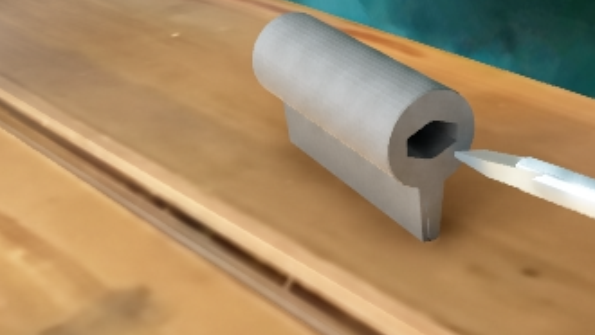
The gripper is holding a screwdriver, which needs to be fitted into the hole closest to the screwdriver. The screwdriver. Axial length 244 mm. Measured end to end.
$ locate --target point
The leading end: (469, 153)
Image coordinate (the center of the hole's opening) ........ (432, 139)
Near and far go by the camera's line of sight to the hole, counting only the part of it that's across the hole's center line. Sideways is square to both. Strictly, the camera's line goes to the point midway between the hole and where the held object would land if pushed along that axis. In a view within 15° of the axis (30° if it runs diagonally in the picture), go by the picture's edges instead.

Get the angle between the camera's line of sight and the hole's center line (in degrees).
43°

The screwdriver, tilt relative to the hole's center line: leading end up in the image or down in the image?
down

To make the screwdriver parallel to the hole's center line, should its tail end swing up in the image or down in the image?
down

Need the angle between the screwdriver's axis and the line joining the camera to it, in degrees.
40°

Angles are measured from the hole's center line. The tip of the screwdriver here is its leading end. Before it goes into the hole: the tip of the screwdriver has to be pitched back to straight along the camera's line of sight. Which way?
Toward the lens

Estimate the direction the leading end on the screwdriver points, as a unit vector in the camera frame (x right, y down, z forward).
[-0.44, -0.22, 0.87]

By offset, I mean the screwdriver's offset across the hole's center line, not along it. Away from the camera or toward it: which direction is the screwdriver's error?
Away from the camera.

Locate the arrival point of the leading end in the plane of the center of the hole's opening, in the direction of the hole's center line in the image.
(468, 152)

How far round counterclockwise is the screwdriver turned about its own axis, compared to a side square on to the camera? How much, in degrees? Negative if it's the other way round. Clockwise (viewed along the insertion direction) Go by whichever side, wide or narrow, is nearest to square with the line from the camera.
19

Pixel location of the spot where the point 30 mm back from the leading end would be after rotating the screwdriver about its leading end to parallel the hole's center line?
(582, 220)
